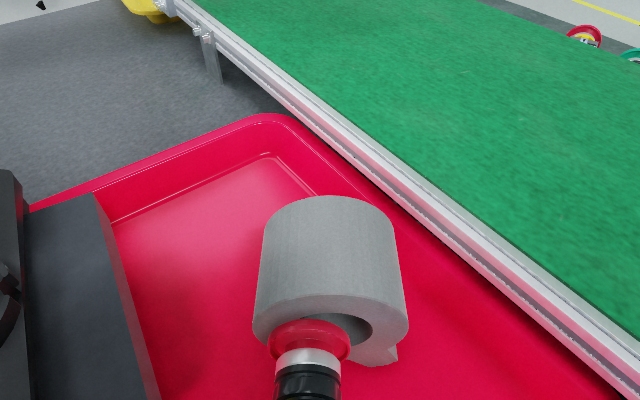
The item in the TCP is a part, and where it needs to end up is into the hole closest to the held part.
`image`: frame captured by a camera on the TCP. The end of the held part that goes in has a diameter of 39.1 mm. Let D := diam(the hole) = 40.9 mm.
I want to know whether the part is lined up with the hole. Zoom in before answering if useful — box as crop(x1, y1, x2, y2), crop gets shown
crop(180, 170, 410, 400)
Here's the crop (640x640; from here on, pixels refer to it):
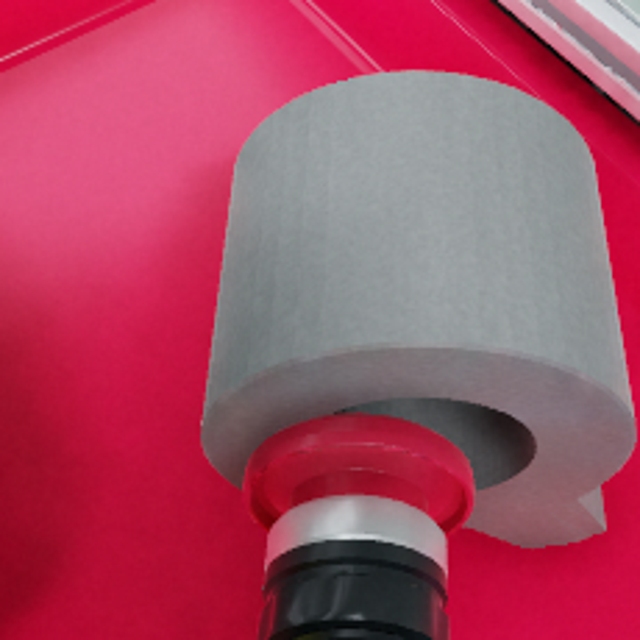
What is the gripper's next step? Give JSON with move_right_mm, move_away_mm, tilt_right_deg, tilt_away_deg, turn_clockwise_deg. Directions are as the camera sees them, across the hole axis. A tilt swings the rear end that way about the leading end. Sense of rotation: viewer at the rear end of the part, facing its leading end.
{"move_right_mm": 10.0, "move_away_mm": -1.8, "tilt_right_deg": 1, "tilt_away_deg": 6, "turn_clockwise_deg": 0}
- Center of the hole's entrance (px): (417, 451)
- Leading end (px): (360, 460)
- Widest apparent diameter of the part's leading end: 203 px
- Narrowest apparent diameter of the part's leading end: 105 px
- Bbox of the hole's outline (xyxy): [300, 397, 536, 497]
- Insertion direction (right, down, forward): [0.00, -0.74, 0.68]
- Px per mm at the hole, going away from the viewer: 2.4
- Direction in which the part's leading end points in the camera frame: [0.01, -0.66, 0.75]
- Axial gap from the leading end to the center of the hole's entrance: 1 mm
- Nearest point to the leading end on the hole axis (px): (417, 456)
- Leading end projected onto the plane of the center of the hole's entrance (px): (360, 455)
